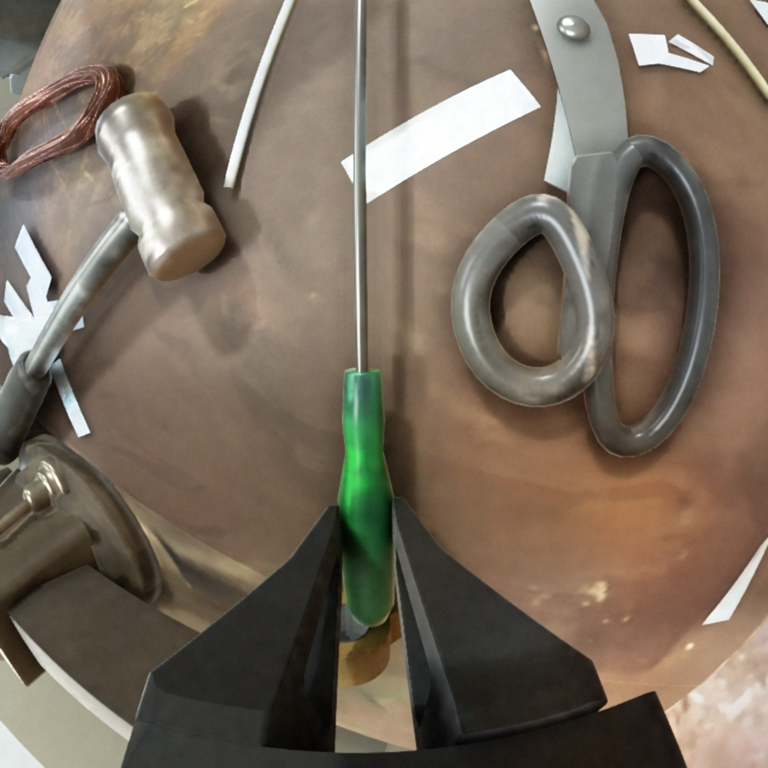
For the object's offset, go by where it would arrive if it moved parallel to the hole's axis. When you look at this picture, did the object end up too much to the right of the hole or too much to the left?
right
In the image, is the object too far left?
No
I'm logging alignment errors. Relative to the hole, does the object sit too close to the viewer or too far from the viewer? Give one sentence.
It sits too far from the viewer.
